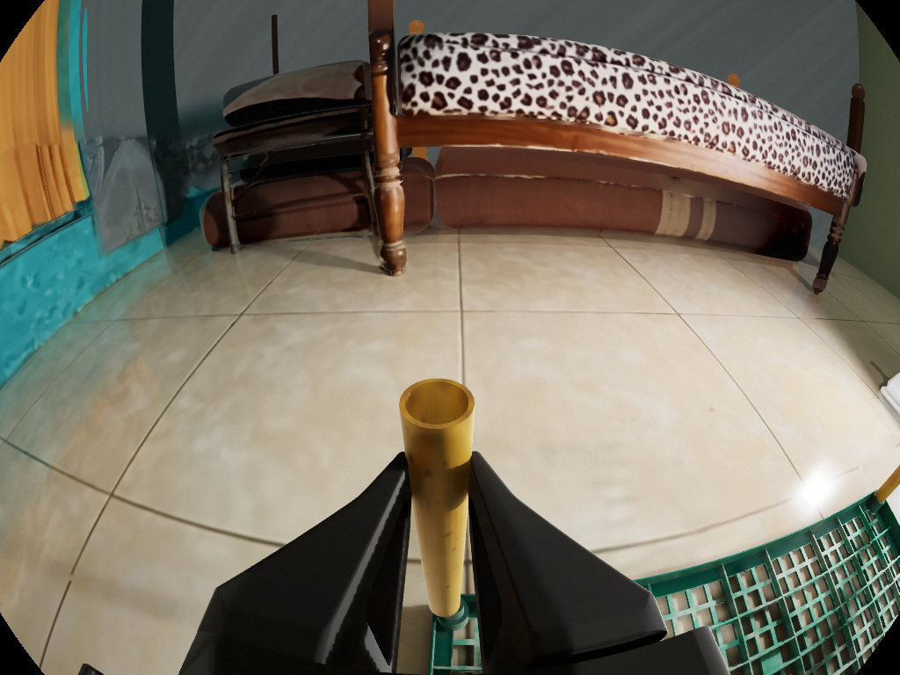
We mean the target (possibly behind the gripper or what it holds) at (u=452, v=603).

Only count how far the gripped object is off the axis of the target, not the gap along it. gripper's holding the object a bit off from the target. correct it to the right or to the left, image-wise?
to the right

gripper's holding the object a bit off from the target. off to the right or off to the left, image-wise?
to the left

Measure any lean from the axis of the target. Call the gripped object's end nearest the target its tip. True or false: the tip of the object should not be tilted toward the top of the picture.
False

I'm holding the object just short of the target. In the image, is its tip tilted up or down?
Down

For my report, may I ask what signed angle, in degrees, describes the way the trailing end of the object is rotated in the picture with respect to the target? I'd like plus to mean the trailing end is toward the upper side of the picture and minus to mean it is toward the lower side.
+2°

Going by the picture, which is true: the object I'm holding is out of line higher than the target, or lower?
lower
